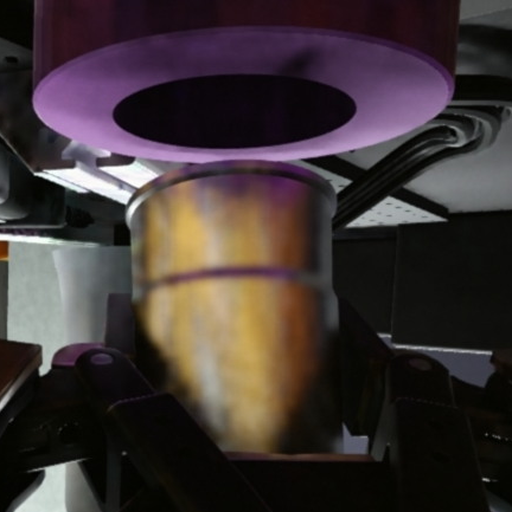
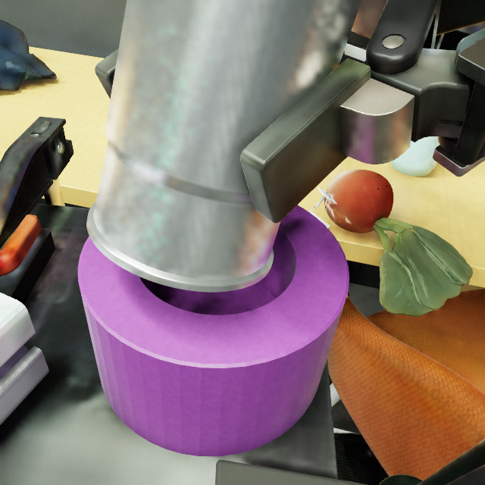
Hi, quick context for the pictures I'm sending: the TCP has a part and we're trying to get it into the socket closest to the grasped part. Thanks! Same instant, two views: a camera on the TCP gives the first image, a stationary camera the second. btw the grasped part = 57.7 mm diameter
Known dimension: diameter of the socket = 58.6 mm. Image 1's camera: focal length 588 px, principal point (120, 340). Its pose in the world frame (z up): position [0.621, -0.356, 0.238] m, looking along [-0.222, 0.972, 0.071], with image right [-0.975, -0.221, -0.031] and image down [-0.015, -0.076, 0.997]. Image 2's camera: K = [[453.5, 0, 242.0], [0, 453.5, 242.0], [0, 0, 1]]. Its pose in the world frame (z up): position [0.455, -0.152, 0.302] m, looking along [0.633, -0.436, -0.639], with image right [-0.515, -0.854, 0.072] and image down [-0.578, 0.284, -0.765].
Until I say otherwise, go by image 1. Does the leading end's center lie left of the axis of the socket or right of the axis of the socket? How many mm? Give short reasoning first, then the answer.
Leading end at (227, 212), socket at (230, 119)
Gap along the axis ≈ 20.3 mm
Pushed straight in, it lands at (231, 138)
Its miss has a component of 1.9 px right
Scale that way ≈ 3.85 px/mm
Offset = 1.9 / 3.85 = 0.5 mm
Answer: Right, 0.5 mm
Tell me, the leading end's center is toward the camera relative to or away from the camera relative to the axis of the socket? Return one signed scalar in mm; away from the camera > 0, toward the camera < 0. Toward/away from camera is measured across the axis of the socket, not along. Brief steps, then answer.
Image 1: leading end at (227, 212), socket at (230, 119)
Image 2: leading end at (183, 234), socket at (216, 253)
Let g be the gap along the axis, d the offset away from image 1's camera, and s the offset to the right in image 1
s ≈ 0.5 mm
In image 1 it looks 24.6 mm out along the axis: 0.96 g + 0.29 d = 24.6
In image 2 it looks 5.4 mm out along the axis: 0.75 g - 0.53 d - 0.4 s = 5.4
Solving: g = 20.2 mm, d = 18.0 mm
Answer: 18.0
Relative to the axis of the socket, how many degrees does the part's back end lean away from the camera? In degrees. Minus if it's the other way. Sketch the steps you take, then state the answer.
If it were straight, the part would be seen about 82° from end-on
It's seen about 65° from end-on
Its back end leans 82 - 65 = 17° toward the camera, so its leading end points away from the camera
Answer: -17
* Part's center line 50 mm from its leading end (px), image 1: (231, 388)
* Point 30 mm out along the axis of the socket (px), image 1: (224, 240)
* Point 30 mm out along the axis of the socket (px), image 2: (220, 184)
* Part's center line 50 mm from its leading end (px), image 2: (226, 72)
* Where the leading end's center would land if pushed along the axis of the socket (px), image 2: (184, 281)
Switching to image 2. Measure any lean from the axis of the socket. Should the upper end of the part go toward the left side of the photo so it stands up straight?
Yes
